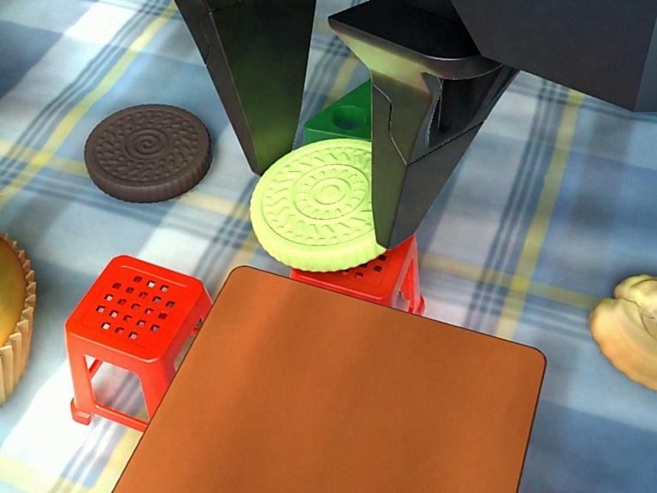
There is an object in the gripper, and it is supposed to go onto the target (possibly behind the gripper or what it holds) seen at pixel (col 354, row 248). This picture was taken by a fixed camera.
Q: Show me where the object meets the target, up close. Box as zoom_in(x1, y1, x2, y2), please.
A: zoom_in(130, 80, 440, 390)
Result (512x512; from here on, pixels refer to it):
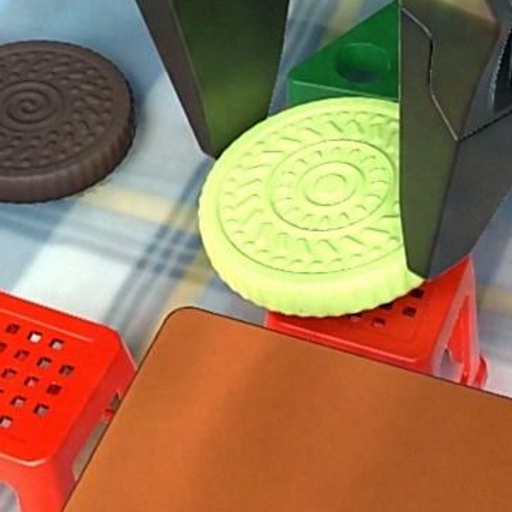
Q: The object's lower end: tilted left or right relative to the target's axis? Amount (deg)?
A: right, 10°
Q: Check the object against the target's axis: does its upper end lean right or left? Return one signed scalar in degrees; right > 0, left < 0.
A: -10
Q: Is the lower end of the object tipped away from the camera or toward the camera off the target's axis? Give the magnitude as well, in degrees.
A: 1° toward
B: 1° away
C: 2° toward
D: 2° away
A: C
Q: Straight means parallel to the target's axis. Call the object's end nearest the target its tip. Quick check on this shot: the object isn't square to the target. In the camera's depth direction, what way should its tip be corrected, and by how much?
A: Away from the camera, 2°
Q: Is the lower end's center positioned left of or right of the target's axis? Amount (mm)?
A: left, 5.9 mm
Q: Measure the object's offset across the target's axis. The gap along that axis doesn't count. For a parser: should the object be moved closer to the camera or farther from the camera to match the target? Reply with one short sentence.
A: It should be moved closer to the camera.
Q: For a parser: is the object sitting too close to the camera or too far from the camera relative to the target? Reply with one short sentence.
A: It is too far from the camera.
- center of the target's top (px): [371, 278]
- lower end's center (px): [337, 217]
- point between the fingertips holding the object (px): [340, 206]
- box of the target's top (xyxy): [259, 197, 477, 368]
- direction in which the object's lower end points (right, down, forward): [0.16, 0.67, 0.72]
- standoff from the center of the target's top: 7.5 mm
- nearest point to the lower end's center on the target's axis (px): [372, 249]
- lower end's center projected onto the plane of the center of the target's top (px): [336, 246]
